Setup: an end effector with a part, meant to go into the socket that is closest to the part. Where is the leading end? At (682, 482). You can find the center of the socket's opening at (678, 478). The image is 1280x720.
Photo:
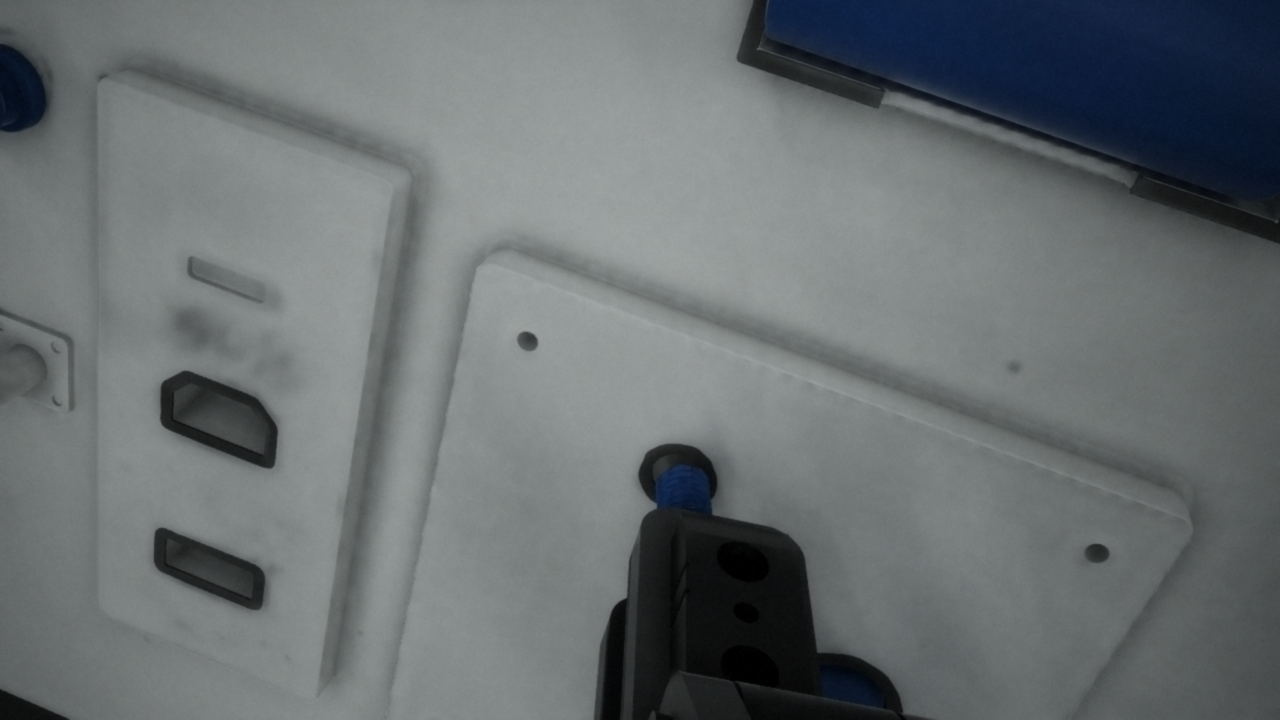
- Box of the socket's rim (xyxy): [651, 454, 705, 501]
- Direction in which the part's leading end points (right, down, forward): [-0.03, -0.59, 0.81]
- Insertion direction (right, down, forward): [0.26, -0.44, 0.86]
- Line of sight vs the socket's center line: 35.4 degrees
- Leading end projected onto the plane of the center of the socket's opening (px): (688, 466)
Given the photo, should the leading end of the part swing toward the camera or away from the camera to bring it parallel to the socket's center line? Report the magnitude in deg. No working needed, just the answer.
Away, 3.5 degrees
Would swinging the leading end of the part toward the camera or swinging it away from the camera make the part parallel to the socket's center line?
Away
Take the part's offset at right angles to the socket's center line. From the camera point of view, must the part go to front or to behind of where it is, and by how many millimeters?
To behind, 2.9 mm
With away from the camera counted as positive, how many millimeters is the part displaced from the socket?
-2.9 mm
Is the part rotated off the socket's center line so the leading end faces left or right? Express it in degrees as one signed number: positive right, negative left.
-18.8
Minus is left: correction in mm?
-0.9 mm
